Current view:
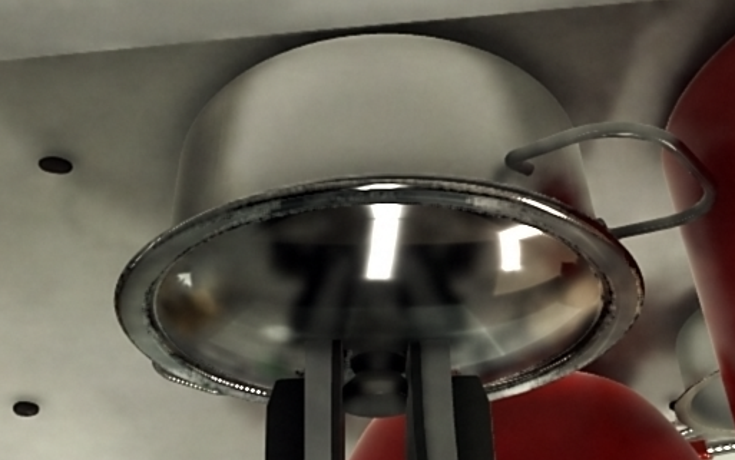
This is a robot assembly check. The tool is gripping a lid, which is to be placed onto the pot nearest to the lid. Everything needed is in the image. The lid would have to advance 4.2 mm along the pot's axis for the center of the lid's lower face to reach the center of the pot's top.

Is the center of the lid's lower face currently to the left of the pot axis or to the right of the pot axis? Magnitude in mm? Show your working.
Leading end at (375, 321), pot at (382, 322)
Gap along the axis ≈ 4.2 mm
Pushed straight on, it lands at (375, 301)
Its miss has a component of 6.9 px left
Scale that way ≈ 5.0 px/mm
Offset = 6.9 / 5.0 = 1.4 mm
=> 1.4 mm left
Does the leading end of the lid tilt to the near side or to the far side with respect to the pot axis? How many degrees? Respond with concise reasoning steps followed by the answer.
Leading end at (375, 321)
10 mm back along its center line: (377, 370)
If it were straight, that would be at (377, 370)
The difference has a component of 0.2 px to the far side
At about 2.03 px/mm, that's 0.2 / 2.03 = 0.1 mm
Its tail end leans asin(0.1 / 10) = 1° that way, so its leading end points to the near side
=> 1° to the near side
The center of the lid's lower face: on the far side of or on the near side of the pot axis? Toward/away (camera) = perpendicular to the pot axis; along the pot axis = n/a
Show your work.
Leading end at (375, 321), pot at (382, 322)
Gap along the axis ≈ 4.2 mm
Pushed straight on, it lands at (375, 301)
Its miss has a component of 21.0 px to the near side
Scale that way ≈ 2.22 px/mm
Offset = 21.0 / 2.22 = 9.5 mm
=> near side
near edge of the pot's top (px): (379, 175)
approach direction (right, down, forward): [-0.01, -0.87, 0.50]
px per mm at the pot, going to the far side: 2.1
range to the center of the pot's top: 14.9 cm
